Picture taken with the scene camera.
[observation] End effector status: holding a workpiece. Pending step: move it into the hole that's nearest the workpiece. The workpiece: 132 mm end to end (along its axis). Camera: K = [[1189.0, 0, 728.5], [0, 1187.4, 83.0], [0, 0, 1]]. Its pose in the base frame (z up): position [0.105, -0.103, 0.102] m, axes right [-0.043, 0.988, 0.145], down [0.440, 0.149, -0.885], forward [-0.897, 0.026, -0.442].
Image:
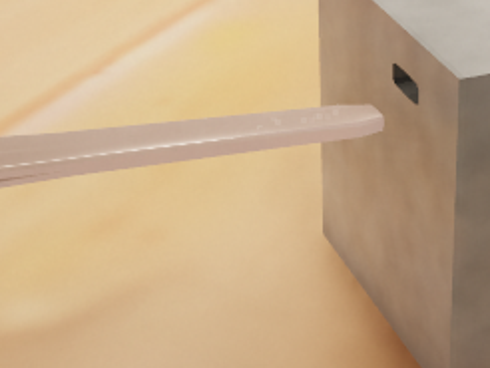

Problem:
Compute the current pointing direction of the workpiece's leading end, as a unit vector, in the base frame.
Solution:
[-0.66, 0.75, -0.10]
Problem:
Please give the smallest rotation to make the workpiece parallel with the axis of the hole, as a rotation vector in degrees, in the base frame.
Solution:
[4, 4, -2]
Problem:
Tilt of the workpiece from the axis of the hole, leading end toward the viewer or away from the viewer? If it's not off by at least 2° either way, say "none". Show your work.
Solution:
If it were straight, the workpiece would be seen about 70° from end-on
It's seen about 66° from end-on
Its tail end leans 70 - 66 = 4° toward the viewer, so its leading end points away from the viewer
Final answer: away
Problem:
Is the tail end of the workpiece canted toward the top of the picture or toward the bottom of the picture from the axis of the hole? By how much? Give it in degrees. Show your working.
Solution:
Leading end at (376, 117)
30 mm back along its center line: (62, 153)
If it were straight, that would be at (61, 176)
The difference has a component of 22.4 px toward the top of the picture
At about 10.95 px/mm, that's 22.4 / 10.95 = 2.0 mm
Its tail end leans asin(2.0 / 30) = 4° that way, so its leading end points toward the bottom of the picture
Final answer: up, 4°
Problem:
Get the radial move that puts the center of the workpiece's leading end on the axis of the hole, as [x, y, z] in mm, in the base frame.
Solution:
[-0.8, -0.7, 2.9]
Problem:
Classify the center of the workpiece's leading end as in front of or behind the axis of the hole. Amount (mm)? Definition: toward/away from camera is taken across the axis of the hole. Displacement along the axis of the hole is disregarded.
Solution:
behind, 0.6 mm
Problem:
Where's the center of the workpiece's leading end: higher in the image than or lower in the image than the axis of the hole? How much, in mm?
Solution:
lower, 3.0 mm
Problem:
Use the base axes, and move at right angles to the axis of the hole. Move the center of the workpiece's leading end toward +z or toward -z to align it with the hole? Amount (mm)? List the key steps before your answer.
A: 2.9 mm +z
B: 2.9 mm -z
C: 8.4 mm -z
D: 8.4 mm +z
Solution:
Move toward the bottom of the picture ≈ -3.0 mm, along [0.39, 0.32, -0.86]
Move away from the viewer ≈ -0.6 mm, along [-0.67, -0.55, -0.51]
z: -3.0 × -0.86 + -0.6 × -0.51 = 2.9 mm
Final answer: A
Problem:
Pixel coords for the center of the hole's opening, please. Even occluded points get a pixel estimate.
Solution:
(405, 83)
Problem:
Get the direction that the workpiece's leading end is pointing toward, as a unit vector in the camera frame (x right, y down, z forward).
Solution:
[0.75, -0.09, 0.65]
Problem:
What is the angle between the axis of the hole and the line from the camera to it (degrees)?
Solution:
69°
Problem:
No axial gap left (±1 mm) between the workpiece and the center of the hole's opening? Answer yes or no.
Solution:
no
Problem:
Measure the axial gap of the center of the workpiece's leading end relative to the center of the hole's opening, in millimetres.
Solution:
3.7 mm
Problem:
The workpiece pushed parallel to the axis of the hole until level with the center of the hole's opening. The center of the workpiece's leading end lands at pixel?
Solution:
(408, 111)
